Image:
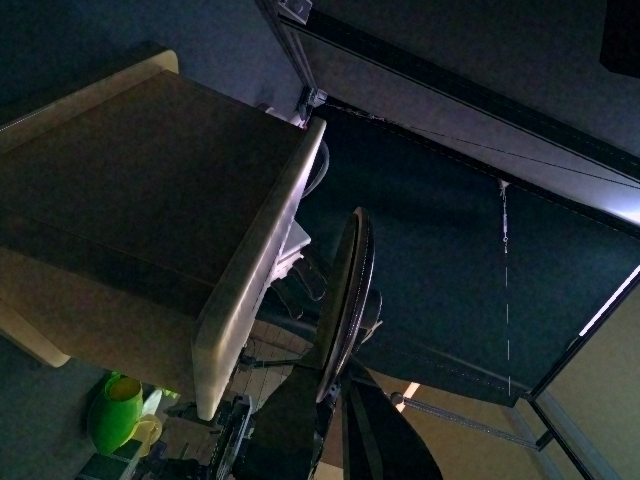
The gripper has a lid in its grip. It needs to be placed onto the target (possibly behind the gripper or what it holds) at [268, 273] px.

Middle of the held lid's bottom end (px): (330, 296)
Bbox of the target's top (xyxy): [210, 117, 329, 423]
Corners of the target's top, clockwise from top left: (329, 117), (281, 254), (210, 423), (221, 344)
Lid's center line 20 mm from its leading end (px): (360, 304)
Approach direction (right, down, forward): [-0.93, -0.36, -0.08]
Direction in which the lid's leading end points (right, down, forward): [-0.97, -0.26, -0.01]
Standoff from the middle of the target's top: 42.7 mm
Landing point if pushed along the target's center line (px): (268, 272)
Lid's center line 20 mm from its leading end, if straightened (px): (359, 306)
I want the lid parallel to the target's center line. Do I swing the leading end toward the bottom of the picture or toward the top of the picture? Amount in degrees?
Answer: Up, 5.7 degrees
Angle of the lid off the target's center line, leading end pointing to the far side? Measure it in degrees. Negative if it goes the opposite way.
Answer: 4.6
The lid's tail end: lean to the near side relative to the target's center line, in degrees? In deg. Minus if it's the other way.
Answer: 4.6
